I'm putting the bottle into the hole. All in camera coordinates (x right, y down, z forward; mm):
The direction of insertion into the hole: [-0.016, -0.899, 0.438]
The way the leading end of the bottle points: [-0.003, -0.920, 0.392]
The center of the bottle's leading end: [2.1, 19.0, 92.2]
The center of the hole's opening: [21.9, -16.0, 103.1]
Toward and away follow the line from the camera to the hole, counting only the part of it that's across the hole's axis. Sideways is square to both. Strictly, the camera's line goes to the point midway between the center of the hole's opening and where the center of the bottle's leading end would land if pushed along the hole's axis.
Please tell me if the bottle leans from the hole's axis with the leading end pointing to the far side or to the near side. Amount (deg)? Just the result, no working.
near side, 3°

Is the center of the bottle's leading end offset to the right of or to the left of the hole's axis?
left

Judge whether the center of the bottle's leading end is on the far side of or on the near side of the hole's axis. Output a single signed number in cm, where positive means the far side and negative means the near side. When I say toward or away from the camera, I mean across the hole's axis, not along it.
0.26

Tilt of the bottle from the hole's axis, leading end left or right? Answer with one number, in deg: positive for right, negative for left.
1
